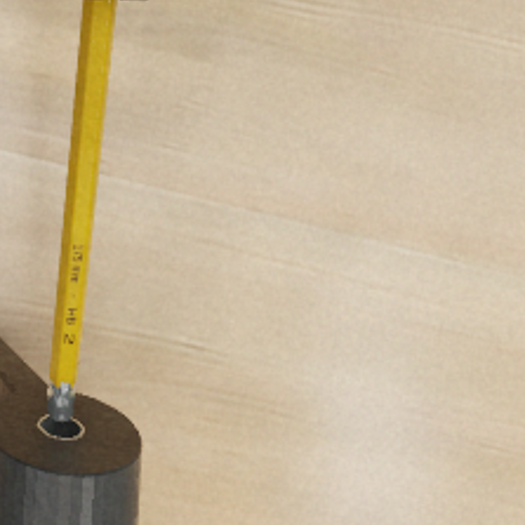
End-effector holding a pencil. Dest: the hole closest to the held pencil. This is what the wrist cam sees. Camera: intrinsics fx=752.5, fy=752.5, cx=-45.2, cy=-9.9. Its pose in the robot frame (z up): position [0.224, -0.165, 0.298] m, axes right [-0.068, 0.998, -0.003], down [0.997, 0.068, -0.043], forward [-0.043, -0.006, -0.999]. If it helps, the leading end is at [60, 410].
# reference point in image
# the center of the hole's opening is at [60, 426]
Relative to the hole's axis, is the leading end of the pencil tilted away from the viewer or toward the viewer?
away

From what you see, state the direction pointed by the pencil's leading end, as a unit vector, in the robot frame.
[0.93, 0.03, -0.36]

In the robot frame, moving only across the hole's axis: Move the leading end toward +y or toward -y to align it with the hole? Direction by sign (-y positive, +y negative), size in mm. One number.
-0.6

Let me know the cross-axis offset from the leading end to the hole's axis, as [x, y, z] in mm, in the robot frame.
[0.0, 0.6, -0.4]

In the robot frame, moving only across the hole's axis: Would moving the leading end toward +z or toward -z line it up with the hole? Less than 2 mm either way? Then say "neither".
neither

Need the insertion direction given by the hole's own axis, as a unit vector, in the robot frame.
[1.00, 0.00, 0.00]

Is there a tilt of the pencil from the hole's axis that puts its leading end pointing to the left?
yes

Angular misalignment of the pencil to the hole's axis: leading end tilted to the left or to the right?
left
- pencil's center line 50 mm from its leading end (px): [74, 266]
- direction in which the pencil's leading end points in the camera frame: [-0.03, 0.95, 0.32]
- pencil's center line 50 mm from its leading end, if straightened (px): [70, 234]
